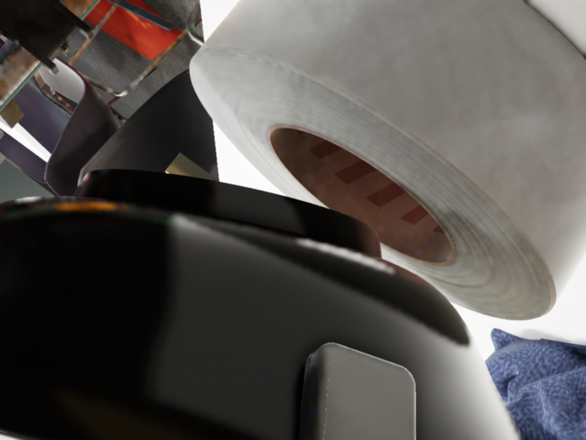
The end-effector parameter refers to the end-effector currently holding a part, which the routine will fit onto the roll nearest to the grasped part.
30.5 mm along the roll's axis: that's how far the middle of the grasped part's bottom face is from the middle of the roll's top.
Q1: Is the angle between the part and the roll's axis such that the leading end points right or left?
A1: left
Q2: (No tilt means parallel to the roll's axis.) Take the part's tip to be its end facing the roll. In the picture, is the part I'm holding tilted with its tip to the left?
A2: Yes
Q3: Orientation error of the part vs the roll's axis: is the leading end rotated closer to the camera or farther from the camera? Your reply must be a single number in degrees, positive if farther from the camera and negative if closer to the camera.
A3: -1
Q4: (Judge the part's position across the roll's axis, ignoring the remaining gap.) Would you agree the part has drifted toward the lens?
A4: Yes
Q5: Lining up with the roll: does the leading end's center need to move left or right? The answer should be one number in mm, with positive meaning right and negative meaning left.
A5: 31.0
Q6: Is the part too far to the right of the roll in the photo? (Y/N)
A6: N
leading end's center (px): (233, 210)
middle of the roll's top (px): (355, 198)
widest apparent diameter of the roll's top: 436 px
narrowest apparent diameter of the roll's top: 121 px
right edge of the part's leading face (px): (376, 239)
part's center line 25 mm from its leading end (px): (217, 285)
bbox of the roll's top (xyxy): [188, 52, 552, 321]
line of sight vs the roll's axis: 75°
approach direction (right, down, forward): [0.58, -0.79, 0.19]
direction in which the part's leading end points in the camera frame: [0.19, -0.97, 0.15]
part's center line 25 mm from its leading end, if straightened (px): (186, 271)
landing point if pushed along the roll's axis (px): (287, 139)
